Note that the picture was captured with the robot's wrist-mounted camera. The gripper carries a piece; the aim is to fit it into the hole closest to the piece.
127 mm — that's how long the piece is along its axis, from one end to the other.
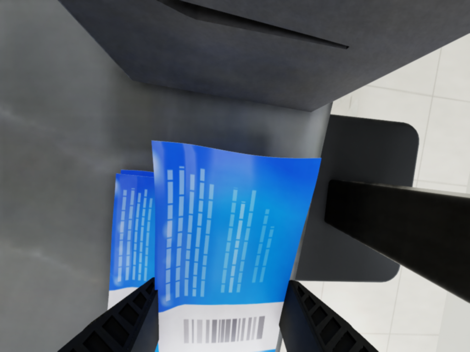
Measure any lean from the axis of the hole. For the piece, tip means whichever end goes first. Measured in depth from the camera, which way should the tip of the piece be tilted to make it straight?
Away from the camera
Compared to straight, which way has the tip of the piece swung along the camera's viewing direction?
Toward the camera
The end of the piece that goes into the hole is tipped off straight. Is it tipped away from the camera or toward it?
toward
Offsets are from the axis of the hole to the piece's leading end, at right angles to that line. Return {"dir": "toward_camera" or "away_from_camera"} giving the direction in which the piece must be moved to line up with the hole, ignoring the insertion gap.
{"dir": "toward_camera"}
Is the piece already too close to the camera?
No
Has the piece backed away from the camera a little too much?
Yes
